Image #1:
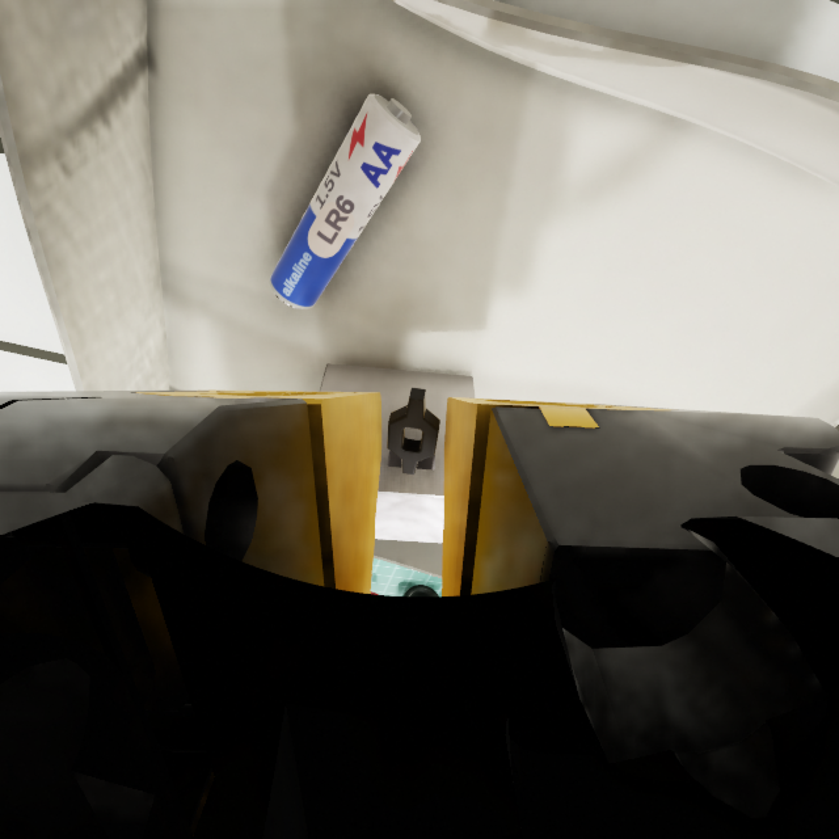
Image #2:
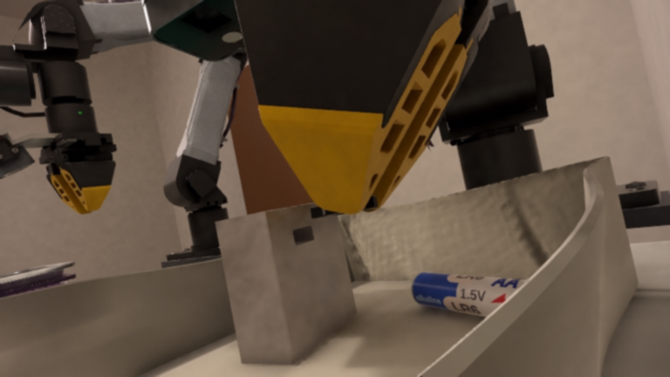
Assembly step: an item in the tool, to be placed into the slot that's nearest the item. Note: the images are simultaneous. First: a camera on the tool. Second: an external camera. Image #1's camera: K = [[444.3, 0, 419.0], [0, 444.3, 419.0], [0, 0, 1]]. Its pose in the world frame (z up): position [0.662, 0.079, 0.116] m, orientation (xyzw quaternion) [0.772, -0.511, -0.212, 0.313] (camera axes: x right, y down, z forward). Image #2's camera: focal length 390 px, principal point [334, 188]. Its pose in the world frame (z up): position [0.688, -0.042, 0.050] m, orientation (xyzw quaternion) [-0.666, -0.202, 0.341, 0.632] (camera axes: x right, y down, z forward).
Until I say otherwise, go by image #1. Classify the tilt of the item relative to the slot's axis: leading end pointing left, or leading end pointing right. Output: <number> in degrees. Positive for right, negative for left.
1
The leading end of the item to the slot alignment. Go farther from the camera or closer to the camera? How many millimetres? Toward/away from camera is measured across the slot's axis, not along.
7.1 mm farther
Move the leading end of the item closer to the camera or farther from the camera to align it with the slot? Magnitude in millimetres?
7.1 mm farther
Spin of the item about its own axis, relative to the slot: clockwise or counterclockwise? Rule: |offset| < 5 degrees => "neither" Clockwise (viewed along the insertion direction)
Clockwise
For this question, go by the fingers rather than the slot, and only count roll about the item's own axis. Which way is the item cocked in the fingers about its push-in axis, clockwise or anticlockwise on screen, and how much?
clockwise, 6°
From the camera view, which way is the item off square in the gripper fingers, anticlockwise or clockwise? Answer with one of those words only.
clockwise
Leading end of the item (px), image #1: [409, 468]
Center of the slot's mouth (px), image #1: [411, 460]
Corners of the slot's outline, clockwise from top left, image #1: [388, 450], [435, 454], [435, 470], [387, 466]
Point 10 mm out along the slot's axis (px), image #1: [415, 433]
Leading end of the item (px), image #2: [313, 213]
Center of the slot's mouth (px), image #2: [303, 235]
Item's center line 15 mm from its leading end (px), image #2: [350, 206]
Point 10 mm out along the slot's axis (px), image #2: [327, 231]
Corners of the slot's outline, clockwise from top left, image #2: [292, 230], [311, 225], [314, 239], [295, 246]
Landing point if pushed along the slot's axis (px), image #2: [301, 215]
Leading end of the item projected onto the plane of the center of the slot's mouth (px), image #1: [407, 481]
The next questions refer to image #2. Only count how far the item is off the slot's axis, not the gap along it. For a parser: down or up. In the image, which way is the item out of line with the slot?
up
